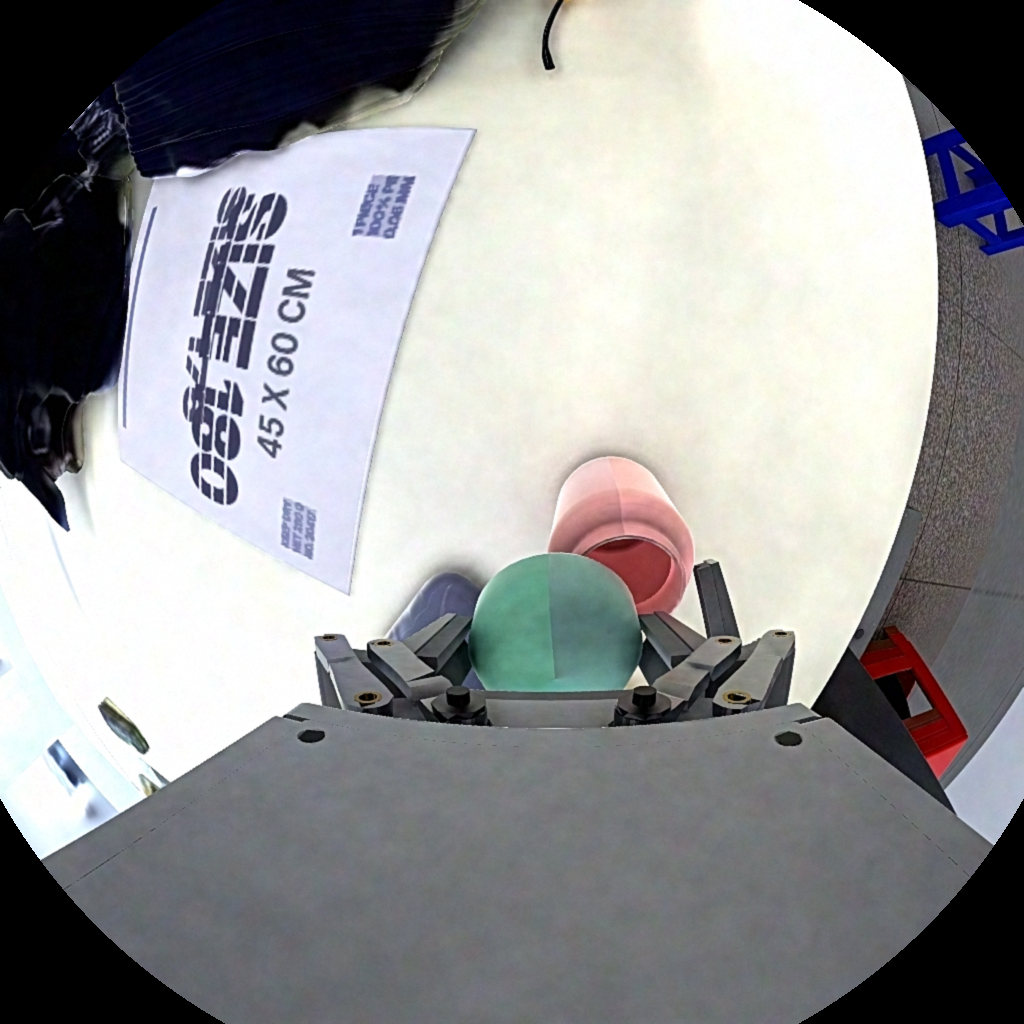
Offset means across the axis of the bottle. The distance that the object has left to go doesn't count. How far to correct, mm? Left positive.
-32.7 mm
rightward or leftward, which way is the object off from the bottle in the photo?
leftward
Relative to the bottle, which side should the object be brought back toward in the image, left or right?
Right
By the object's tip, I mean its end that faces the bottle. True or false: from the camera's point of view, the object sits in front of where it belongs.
False
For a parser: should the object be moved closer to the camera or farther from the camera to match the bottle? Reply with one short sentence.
It should be moved closer to the camera.
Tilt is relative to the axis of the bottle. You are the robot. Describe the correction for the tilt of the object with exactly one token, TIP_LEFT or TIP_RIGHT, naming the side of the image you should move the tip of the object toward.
TIP_RIGHT
